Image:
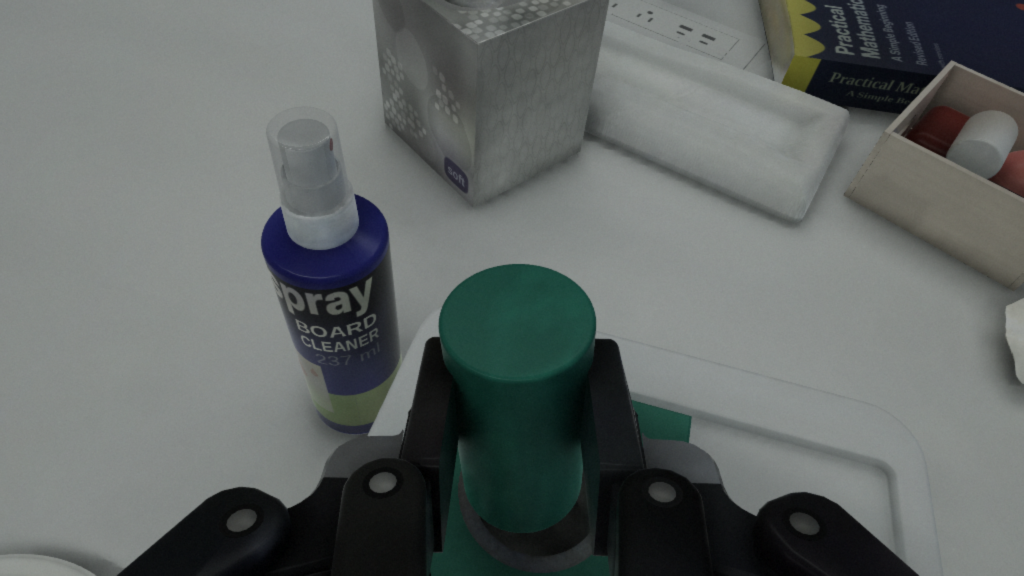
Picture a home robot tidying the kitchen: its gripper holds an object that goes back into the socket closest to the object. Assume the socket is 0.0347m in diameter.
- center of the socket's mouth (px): (537,488)
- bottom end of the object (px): (522,477)
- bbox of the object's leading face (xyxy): [464, 426, 581, 534]
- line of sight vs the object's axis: 28°
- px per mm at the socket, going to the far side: 3.6
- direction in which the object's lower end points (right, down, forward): [0.03, 0.70, 0.71]
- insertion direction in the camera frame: [-0.07, 0.61, 0.79]
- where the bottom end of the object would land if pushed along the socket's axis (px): (518,497)
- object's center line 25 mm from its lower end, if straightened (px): (532,432)
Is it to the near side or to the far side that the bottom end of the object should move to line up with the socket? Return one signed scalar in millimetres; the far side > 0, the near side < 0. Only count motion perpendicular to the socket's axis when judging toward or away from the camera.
3.7
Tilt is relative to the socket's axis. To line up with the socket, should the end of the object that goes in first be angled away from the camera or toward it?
away
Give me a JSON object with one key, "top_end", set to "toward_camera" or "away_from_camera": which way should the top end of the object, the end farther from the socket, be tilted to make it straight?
{"top_end": "toward_camera"}
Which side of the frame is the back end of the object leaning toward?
Left
